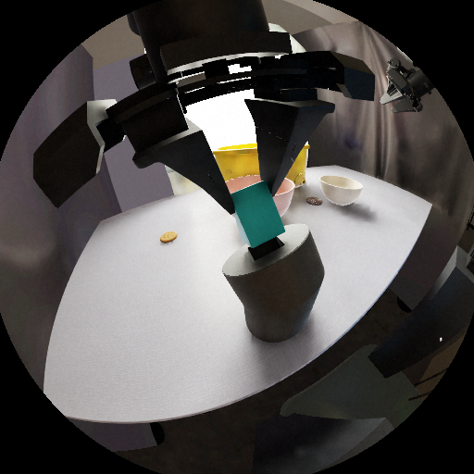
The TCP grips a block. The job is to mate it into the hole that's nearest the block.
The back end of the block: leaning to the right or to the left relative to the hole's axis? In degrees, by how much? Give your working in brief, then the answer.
Leading end at [261, 237]
30 mm back along its center line: [247, 203]
If it were straight, that would be at [244, 204]
The difference has a component of 3.0 px to the right
At about 1.24 px/mm, that's 3.0 / 1.24 = 2.4 mm
Its back end leans asin(2.4 / 30) = 5° that way, so its leading end points to the left
Answer: right, 5°

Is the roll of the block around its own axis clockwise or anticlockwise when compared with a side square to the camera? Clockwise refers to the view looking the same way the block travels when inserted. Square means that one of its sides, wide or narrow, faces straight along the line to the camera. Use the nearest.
anticlockwise

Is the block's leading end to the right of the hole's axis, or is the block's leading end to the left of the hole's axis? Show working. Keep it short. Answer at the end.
Leading end at [261, 237], hole at [263, 246]
Gap along the axis ≈ 8.4 mm
Pushed straight in, it lands at [265, 245]
Its miss has a component of 2.3 px to the right
Scale that way ≈ 1.18 px/mm
Offset = 2.3 / 1.18 = 1.9 mm
Answer: right

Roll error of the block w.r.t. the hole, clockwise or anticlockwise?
anticlockwise

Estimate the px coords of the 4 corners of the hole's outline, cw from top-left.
[247, 247], [273, 233], [285, 245], [250, 263]

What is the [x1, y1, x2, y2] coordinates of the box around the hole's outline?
[247, 233, 285, 263]

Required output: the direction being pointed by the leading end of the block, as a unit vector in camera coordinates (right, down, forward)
[0.40, 0.90, 0.17]

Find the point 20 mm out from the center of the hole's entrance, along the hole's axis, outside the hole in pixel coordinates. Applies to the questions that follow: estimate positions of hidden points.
[252, 225]

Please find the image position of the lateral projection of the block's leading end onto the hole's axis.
[259, 238]
